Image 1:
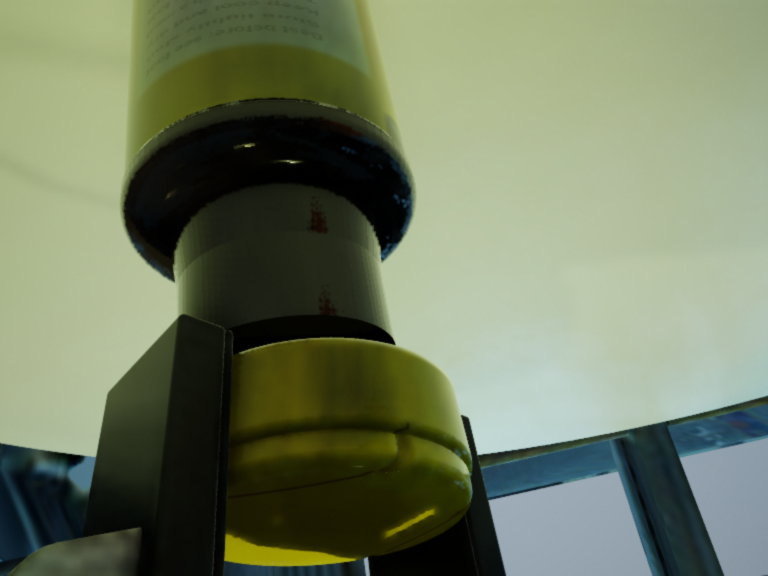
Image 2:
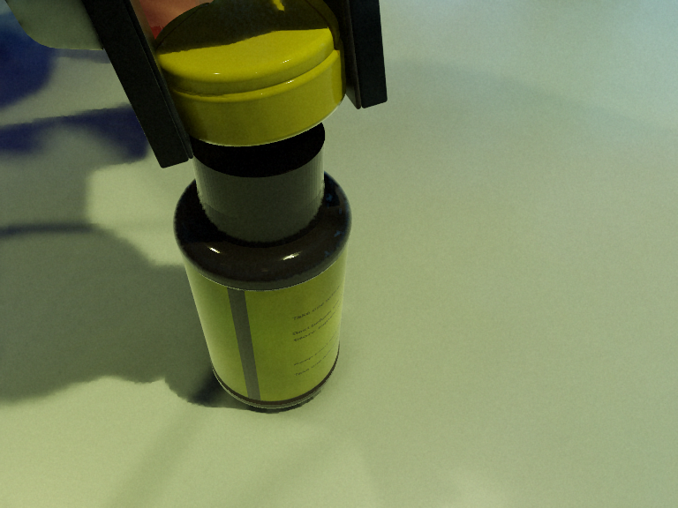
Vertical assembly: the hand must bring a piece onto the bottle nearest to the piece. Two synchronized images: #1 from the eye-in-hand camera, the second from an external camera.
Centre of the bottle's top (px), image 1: (290, 367)
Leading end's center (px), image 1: (319, 414)
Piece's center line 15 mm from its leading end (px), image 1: (323, 517)
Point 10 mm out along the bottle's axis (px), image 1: (296, 430)
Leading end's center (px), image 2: (261, 94)
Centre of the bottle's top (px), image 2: (257, 132)
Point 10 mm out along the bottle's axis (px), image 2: (253, 95)
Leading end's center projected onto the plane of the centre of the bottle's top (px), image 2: (263, 123)
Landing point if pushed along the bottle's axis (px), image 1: (313, 362)
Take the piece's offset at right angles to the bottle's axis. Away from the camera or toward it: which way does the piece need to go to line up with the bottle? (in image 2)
toward
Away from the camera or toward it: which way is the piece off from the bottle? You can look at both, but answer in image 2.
away
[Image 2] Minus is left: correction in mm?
-1.8 mm
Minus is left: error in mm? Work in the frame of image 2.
1.8 mm
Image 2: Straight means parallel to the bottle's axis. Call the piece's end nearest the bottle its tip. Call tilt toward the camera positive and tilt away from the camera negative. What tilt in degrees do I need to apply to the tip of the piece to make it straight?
-3°
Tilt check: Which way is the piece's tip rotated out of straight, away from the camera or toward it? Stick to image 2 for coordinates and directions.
The tip is rotated 3° toward the camera.
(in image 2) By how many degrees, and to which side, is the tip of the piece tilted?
8° to the right
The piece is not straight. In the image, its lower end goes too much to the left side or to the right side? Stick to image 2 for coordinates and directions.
right
